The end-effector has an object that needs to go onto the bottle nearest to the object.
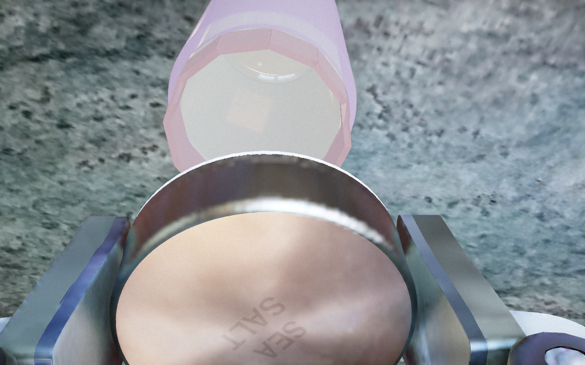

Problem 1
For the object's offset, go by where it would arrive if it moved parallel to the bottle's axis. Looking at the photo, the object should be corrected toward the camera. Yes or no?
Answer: Yes
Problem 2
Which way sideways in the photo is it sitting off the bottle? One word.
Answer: right
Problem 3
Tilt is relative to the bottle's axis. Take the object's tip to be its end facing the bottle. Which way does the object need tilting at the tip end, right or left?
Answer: Right
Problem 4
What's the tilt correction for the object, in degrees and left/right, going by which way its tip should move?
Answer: 4° right
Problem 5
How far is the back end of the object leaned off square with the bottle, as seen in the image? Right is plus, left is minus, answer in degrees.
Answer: 4°
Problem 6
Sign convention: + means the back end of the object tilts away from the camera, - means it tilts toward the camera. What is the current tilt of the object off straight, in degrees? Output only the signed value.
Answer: +2
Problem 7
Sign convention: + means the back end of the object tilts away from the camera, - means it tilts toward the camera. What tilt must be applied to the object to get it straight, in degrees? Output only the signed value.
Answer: -2
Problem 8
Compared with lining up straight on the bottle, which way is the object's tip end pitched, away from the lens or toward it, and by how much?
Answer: Toward the lens, 2°
